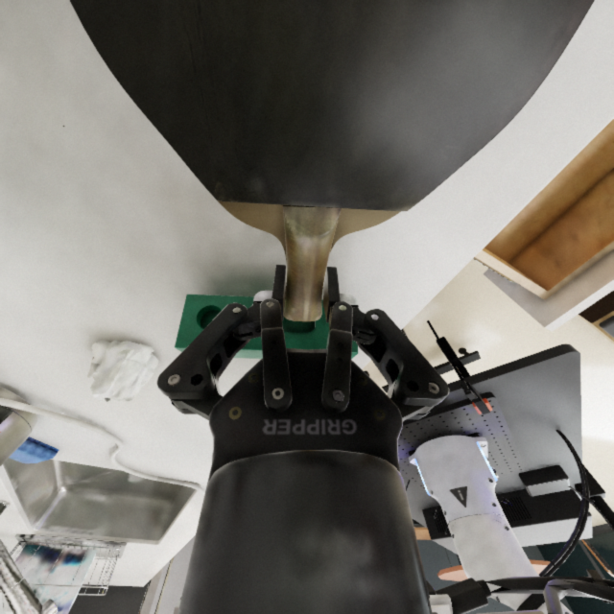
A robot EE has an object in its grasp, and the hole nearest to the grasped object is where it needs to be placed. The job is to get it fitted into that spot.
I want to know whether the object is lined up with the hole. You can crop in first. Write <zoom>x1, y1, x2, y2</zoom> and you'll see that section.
<zoom>200, 200, 400, 400</zoom>
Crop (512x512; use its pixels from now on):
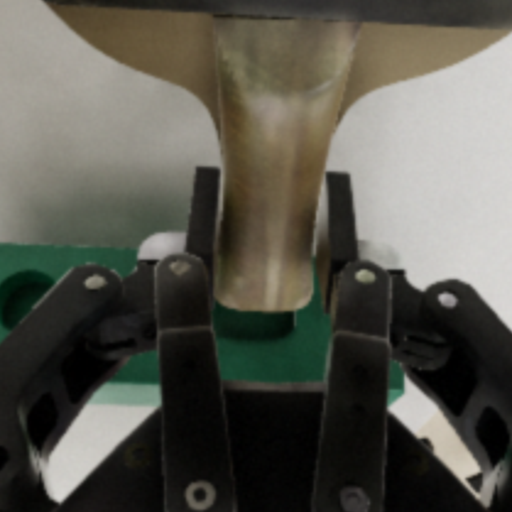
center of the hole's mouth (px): (249, 308)
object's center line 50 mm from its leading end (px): (272, 179)
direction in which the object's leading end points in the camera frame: [-0.08, 0.58, 0.81]
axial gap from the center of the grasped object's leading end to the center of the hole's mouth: 21 mm
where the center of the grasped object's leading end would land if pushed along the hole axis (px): (258, 308)
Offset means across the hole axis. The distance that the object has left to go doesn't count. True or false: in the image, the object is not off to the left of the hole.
True
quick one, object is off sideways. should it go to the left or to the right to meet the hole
to the left
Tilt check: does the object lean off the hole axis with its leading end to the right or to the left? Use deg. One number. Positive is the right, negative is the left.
0
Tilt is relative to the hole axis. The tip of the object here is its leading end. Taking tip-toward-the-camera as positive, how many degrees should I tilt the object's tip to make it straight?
-12 degrees
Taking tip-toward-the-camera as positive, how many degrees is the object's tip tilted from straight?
12 degrees
